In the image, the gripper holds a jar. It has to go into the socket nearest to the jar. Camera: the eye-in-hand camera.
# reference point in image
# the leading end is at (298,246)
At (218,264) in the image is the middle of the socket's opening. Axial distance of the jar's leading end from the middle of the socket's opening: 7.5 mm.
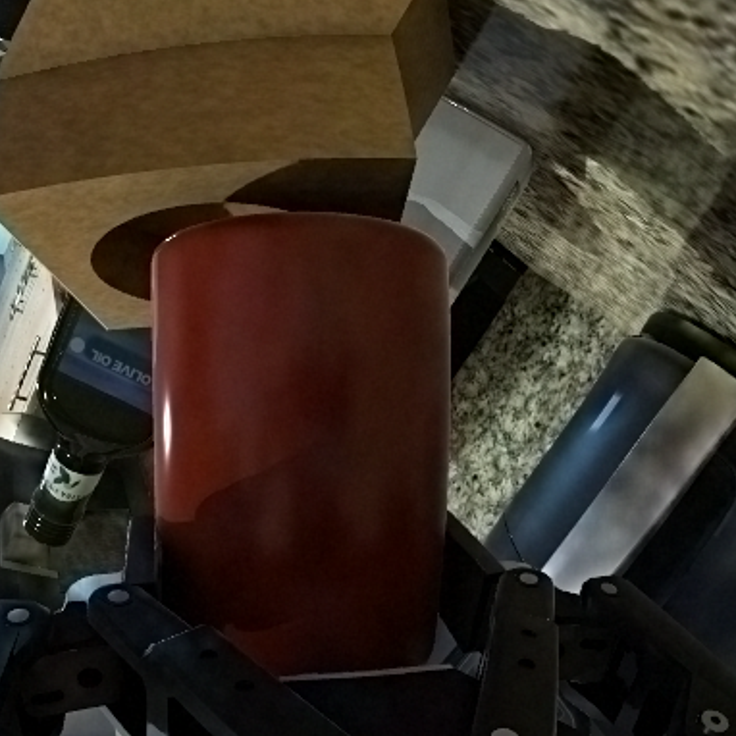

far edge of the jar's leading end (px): (292,272)
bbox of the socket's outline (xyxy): [91, 202, 346, 307]
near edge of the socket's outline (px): (207,203)
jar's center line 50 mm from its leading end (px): (301,448)
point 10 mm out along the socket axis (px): (219,296)
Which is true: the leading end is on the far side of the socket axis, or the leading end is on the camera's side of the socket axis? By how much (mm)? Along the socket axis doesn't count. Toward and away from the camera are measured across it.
camera's side, 26.4 mm
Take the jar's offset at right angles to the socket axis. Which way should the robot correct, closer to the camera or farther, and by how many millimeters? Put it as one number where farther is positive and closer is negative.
+26.4 mm
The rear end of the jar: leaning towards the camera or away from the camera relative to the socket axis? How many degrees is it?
away, 13 deg
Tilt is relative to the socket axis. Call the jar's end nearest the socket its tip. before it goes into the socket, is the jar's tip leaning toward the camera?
yes
